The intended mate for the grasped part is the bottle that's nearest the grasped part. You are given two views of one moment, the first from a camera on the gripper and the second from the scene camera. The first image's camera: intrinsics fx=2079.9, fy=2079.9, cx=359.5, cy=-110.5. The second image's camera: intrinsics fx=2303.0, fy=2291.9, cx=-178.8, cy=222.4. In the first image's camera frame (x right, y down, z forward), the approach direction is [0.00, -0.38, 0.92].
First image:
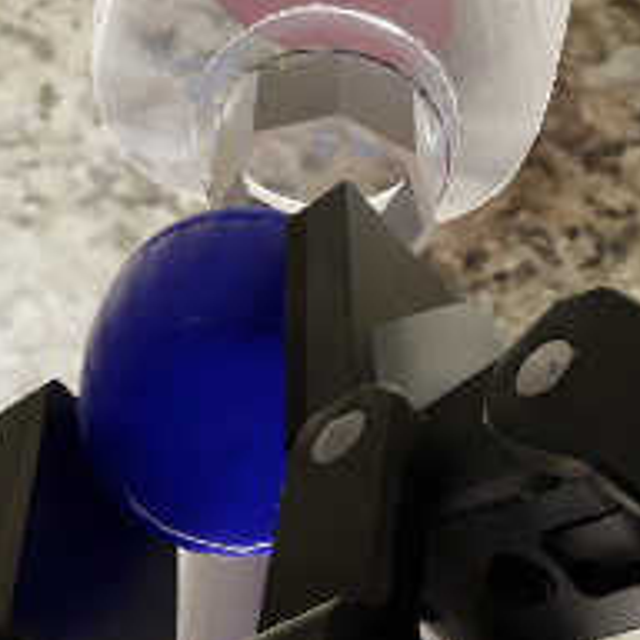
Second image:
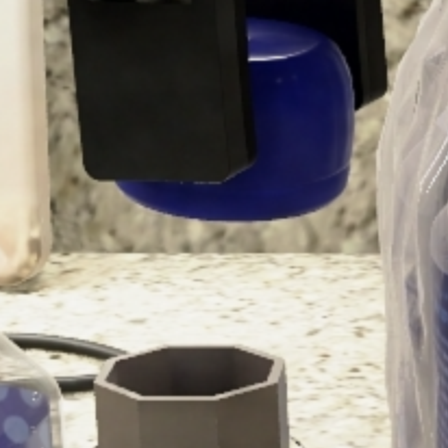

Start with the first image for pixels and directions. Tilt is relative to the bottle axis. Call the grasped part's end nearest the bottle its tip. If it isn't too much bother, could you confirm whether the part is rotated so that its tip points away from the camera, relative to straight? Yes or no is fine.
Yes
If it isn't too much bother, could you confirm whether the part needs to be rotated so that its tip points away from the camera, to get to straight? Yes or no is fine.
No
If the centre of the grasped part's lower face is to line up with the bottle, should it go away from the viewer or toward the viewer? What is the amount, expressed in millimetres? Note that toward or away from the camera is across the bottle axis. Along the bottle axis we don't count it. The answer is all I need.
0 mm
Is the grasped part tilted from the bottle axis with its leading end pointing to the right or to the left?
Right
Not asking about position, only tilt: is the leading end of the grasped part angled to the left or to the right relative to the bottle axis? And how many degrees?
Right, 3°
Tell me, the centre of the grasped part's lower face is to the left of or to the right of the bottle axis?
Left
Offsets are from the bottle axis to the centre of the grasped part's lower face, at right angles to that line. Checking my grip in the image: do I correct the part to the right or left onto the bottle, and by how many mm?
Right, 7 mm
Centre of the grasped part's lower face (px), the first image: (250, 337)
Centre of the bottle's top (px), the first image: (322, 215)
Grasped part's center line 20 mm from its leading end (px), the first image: (229, 438)
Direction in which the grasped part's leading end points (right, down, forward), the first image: [0.05, -0.27, 0.96]
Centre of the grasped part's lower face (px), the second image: (228, 186)
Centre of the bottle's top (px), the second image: (189, 370)
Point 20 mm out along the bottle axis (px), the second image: (180, 229)
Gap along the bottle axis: 25 mm
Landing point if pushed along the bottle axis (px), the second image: (239, 363)
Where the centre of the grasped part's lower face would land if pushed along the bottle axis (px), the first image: (261, 210)
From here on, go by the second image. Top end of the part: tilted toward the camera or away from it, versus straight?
Toward
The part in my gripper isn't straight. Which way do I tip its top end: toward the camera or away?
Away from the camera.
